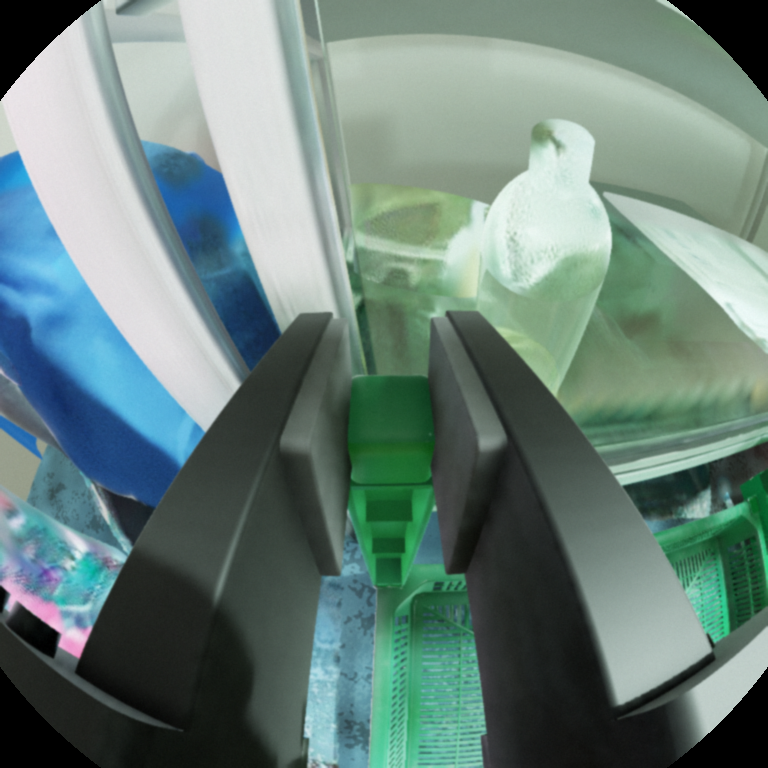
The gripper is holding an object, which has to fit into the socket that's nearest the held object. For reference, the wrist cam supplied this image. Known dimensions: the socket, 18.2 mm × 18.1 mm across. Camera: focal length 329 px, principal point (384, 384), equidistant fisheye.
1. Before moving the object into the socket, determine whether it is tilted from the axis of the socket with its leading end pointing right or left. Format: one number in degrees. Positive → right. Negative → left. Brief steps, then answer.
Leading end at (388, 574)
50 mm back along its center line: (388, 561)
If it were straight, that would be at (381, 567)
The difference has a component of 7.1 px right
At about 1.73 px/mm, that's 7.1 / 1.73 = 4.1 mm
Its back end leans asin(4.1 / 50) = 5° that way, so its leading end points left
So: -5
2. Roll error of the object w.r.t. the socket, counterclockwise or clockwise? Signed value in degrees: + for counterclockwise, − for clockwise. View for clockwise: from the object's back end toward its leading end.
+3
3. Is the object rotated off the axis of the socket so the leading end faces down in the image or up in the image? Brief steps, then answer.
Leading end at (388, 574)
50 mm back along its center line: (388, 561)
If it were straight, that would be at (381, 567)
The difference has a component of 5.7 px up in the image
At about 1.64 px/mm, that's 5.7 / 1.64 = 3.5 mm
Its back end leans asin(3.5 / 50) = 4° that way, so its leading end points down in the image
So: down
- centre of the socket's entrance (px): (388, 574)
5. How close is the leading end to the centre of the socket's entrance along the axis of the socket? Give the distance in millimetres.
Hard to tell when looking along the axis: roughly 0 to 9 mm. A side view would help.
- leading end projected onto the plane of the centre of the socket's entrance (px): (388, 574)
